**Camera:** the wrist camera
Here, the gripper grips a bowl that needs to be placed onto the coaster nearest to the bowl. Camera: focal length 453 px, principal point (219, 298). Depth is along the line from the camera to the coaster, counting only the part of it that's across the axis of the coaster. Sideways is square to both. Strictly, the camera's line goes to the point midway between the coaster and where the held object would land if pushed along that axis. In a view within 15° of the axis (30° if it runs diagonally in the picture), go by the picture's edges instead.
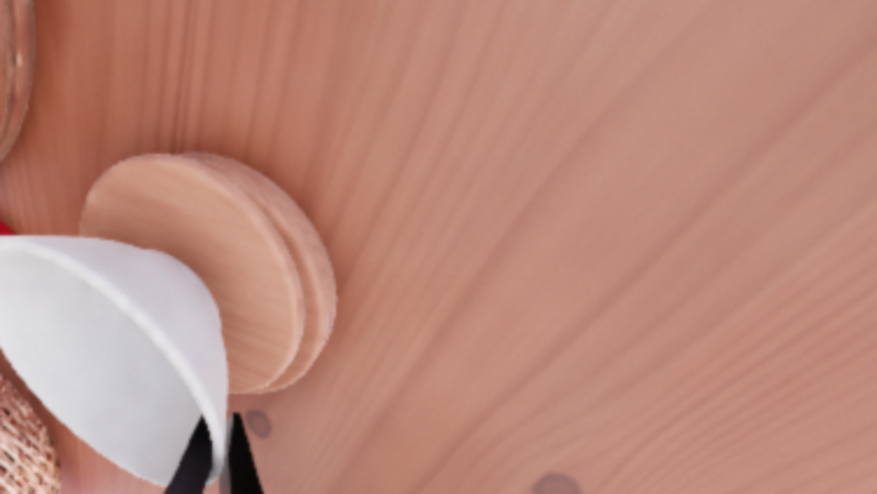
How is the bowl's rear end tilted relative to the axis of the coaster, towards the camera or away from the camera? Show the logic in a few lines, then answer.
If it were straight, the bowl would be seen about 52° from end-on
It's seen about 55° from end-on
Its rear end leans 55 - 52 = 3° away from the camera, so its leading end points towards the camera
Final answer: Away

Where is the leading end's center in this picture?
(169, 302)

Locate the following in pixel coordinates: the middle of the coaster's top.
(174, 291)

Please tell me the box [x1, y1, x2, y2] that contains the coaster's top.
[78, 159, 297, 394]

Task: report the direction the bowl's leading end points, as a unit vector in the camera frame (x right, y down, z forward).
[0.53, -0.56, 0.64]

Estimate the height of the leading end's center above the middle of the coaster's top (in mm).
3.3 mm

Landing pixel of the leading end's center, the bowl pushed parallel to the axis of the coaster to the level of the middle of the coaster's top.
(175, 297)

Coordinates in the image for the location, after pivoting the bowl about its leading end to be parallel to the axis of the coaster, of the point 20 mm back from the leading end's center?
(129, 335)

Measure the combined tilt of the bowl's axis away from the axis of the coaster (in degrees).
5°
